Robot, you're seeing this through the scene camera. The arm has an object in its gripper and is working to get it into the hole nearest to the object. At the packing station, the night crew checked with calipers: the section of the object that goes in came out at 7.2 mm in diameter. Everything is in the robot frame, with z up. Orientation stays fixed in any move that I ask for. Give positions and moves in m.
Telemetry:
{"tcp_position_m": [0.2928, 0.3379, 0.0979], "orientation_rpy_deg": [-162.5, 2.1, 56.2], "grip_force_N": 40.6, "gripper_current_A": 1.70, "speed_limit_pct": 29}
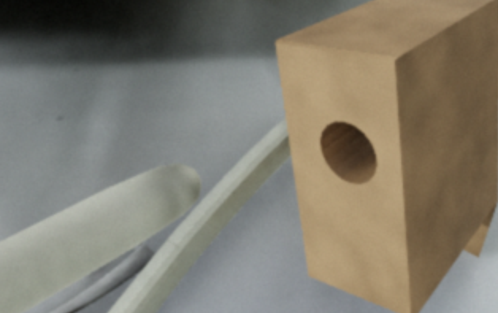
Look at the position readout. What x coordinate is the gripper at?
0.2928 m
